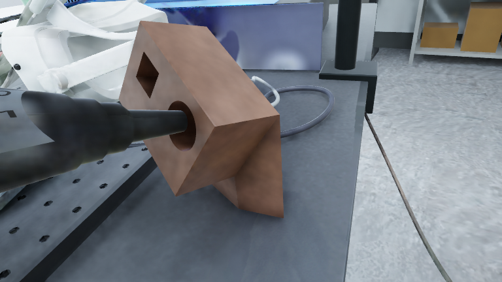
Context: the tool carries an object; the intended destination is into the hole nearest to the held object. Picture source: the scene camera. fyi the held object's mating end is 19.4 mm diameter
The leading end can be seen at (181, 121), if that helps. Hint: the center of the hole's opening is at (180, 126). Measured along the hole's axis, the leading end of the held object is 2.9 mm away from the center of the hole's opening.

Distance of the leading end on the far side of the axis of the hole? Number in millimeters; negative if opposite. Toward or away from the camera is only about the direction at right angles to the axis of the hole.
-6.0

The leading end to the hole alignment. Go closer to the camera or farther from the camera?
farther

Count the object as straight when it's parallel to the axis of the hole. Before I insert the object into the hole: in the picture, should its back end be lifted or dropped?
Dropped

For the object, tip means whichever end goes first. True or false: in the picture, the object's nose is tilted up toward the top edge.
False

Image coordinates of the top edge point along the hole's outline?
(175, 100)

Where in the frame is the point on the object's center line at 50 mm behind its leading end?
(64, 132)

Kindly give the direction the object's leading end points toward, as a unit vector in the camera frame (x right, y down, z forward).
[0.68, -0.13, 0.72]

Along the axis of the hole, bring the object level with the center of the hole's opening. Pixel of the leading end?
(186, 120)

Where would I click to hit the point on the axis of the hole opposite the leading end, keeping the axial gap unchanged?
(175, 127)
